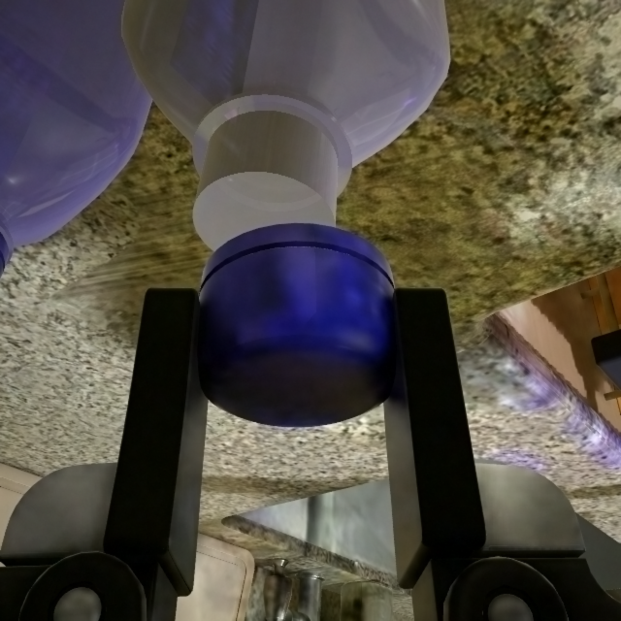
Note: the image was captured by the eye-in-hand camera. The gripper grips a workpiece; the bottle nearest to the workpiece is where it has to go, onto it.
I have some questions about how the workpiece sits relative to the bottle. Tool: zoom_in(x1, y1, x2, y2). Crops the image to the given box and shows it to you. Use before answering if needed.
zoom_in(70, 130, 450, 510)
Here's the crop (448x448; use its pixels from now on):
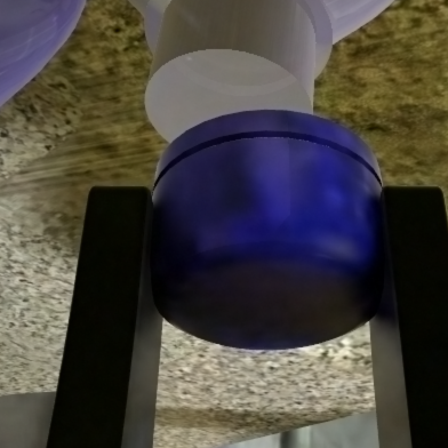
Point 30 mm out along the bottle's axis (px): (204, 280)
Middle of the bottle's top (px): (228, 112)
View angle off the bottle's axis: 47°
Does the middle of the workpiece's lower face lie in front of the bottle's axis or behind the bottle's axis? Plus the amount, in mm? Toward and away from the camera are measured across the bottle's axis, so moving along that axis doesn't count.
In front, 4.9 mm
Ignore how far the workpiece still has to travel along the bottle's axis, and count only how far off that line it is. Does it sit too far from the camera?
No.
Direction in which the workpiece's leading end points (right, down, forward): [-0.02, -0.83, 0.56]
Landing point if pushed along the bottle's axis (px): (276, 96)
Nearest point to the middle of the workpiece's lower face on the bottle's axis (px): (216, 199)
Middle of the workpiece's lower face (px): (268, 184)
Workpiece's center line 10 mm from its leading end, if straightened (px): (262, 245)
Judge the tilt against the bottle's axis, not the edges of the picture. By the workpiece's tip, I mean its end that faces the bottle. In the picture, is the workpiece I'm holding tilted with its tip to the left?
Yes
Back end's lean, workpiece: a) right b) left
a
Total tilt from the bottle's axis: 5°
